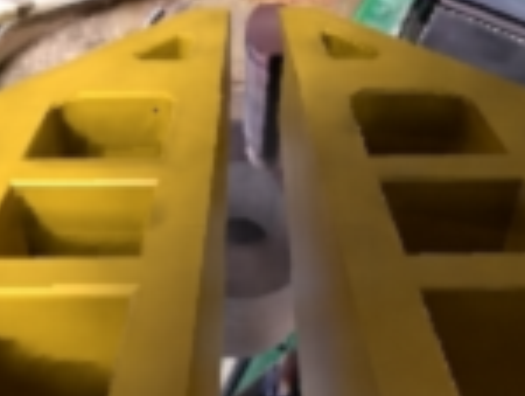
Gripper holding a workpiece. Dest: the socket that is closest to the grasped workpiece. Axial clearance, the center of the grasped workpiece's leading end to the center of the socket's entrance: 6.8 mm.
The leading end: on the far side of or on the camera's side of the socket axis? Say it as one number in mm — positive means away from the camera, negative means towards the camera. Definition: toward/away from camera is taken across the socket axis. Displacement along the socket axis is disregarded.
2.6
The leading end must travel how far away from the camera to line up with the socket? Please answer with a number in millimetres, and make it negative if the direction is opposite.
-2.6
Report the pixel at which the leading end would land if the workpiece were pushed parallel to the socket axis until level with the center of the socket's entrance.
(265, 186)
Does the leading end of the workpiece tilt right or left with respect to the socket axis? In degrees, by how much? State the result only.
1.3° right
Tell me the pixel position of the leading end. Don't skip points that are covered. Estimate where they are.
(267, 166)
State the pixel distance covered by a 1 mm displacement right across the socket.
6.8
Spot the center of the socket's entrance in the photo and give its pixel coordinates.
(241, 202)
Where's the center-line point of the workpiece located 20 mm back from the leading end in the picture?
(270, 99)
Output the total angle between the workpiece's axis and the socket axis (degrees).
1.3
